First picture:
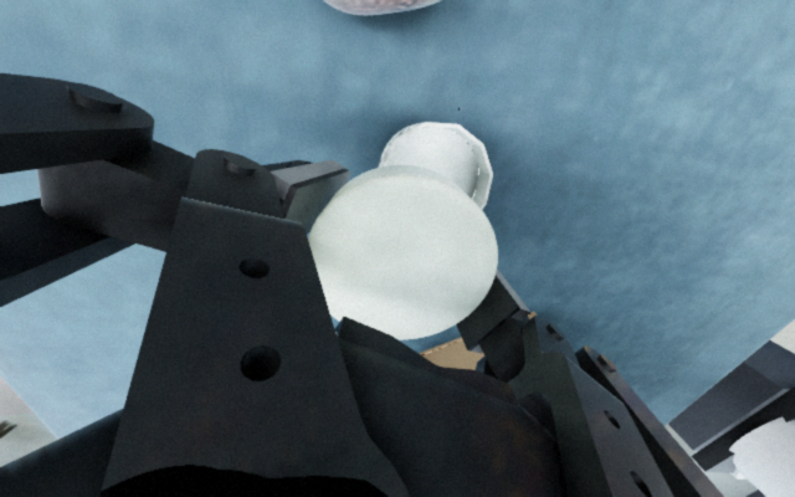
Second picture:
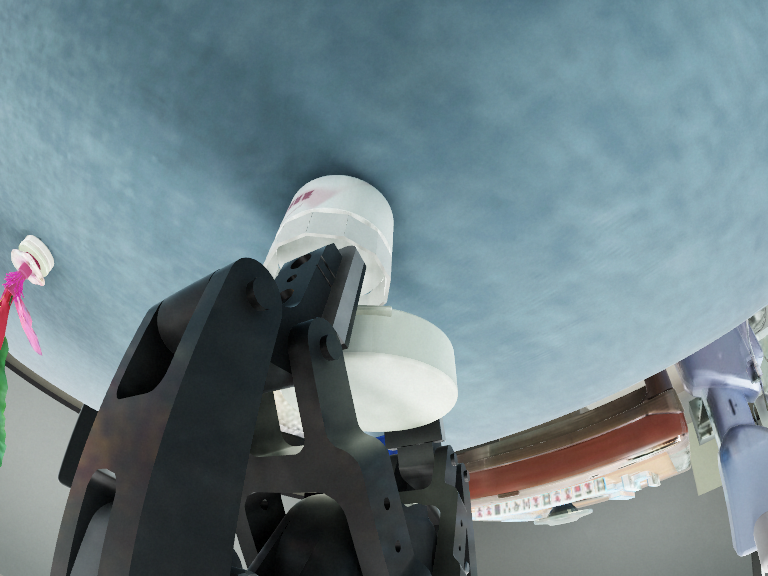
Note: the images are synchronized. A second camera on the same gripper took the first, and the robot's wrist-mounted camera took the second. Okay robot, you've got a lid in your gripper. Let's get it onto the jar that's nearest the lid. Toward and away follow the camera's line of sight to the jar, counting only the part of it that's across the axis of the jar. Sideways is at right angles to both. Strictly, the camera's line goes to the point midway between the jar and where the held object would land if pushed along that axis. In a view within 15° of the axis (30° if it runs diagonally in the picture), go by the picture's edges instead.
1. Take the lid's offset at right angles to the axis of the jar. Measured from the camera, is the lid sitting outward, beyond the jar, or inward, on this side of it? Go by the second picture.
Inward

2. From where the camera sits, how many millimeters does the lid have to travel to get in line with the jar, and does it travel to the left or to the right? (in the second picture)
20.2 mm, to the left

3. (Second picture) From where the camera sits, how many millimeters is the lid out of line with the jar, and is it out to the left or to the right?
20.2 mm, to the right

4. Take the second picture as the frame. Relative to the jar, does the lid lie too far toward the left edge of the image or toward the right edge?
It lies too far toward the right edge.
